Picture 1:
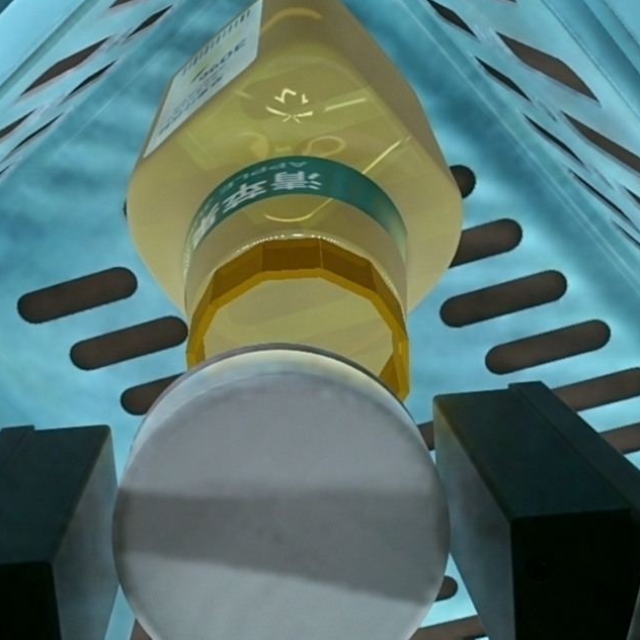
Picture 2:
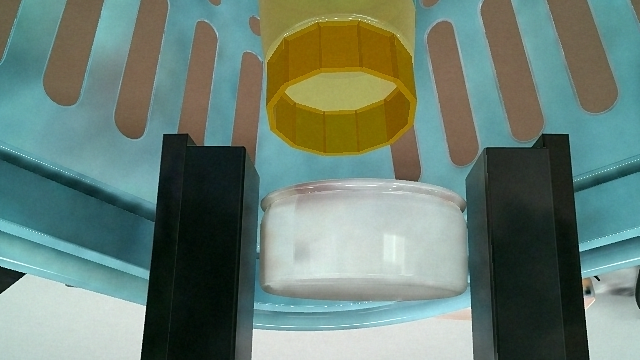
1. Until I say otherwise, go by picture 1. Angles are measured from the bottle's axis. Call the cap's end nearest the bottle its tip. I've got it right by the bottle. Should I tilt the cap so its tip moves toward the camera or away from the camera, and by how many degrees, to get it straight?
Tip toward the camera, 15°

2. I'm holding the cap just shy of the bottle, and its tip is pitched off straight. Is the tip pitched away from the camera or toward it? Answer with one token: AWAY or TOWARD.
AWAY

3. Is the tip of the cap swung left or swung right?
It's swung left.

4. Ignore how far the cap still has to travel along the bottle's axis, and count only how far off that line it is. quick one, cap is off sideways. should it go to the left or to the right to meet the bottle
to the right

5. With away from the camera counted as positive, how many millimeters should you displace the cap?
-4.6 mm

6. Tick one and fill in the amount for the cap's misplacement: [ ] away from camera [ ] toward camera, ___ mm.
Away from camera, 4.6 mm
